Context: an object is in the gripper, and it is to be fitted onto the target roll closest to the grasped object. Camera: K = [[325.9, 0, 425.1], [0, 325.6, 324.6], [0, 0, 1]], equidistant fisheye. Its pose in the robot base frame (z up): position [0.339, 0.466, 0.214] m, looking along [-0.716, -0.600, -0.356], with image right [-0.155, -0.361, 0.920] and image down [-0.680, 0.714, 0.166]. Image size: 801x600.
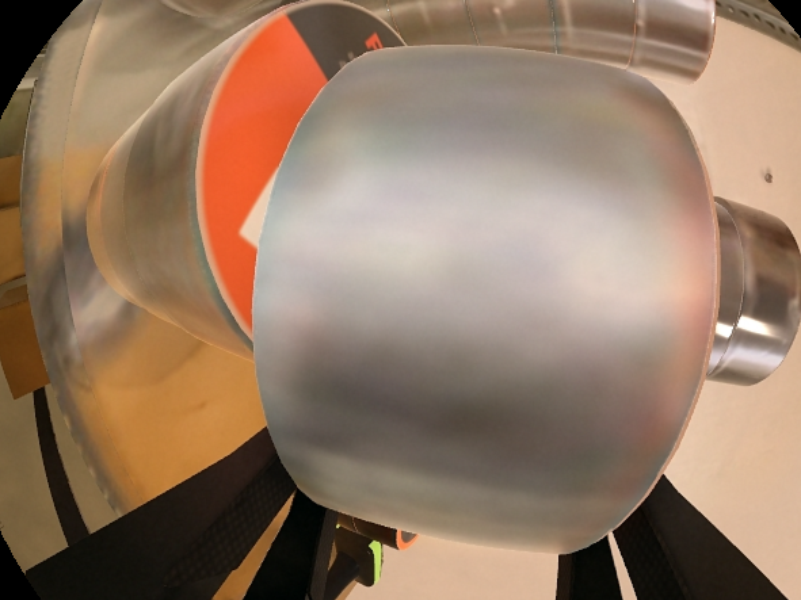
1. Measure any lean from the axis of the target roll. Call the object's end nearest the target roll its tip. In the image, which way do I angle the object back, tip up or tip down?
Tip down

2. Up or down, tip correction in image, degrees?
Down 2°

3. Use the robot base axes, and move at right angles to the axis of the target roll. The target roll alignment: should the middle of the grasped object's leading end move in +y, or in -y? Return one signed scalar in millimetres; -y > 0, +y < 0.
+22

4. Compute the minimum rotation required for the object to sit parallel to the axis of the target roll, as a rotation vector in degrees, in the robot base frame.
[-8, 7, 0]

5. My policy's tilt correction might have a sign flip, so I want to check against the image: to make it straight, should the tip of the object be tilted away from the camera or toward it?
The tip should be tilted away from the camera.

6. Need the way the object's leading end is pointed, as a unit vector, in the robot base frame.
[0.12, 0.13, -0.98]

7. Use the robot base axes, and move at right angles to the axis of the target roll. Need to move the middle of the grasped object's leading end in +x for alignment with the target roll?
Yes

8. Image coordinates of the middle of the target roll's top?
(377, 187)

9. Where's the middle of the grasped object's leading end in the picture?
(399, 283)

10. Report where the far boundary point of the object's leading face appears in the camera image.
(438, 265)

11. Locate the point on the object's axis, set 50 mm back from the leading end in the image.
(568, 308)

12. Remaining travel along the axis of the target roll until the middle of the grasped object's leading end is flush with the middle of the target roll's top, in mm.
13 mm

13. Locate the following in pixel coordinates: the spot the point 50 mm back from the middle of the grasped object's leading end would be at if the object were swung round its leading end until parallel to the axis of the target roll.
(574, 309)

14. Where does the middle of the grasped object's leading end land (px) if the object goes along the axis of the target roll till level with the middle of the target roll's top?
(361, 278)
